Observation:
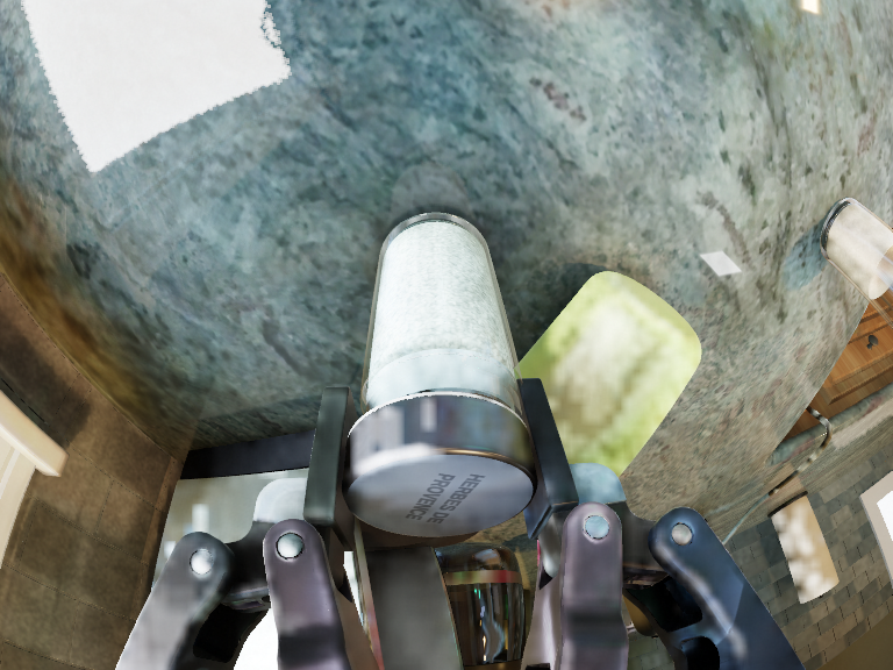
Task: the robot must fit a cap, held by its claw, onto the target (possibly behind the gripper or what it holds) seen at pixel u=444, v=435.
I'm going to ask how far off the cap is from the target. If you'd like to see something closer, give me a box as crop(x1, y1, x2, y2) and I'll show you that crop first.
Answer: crop(280, 280, 580, 580)
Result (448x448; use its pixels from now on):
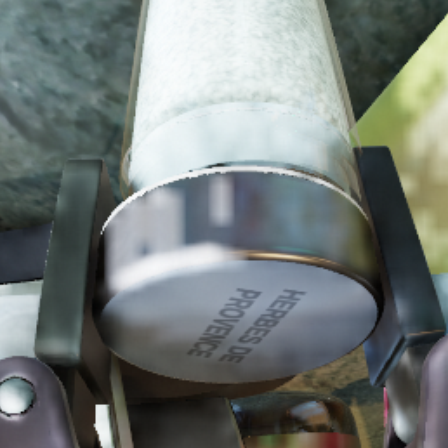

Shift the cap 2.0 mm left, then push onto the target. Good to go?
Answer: No. That move goes the wrong way. Swing the cap's tail end 3.6° away from the camera, pivoting on its leading end. Move the cap 2.0 mm right. Then guide it straight on.

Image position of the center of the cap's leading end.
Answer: (235, 255)

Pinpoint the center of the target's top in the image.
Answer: (245, 232)

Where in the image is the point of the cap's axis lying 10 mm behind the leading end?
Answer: (238, 308)

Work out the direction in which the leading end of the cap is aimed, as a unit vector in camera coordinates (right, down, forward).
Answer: [-0.05, -0.63, 0.77]

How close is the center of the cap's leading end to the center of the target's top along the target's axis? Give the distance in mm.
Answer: 4.3 mm

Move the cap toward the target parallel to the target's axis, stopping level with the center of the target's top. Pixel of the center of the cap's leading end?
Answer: (234, 233)

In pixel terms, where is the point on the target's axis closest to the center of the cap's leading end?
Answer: (247, 254)
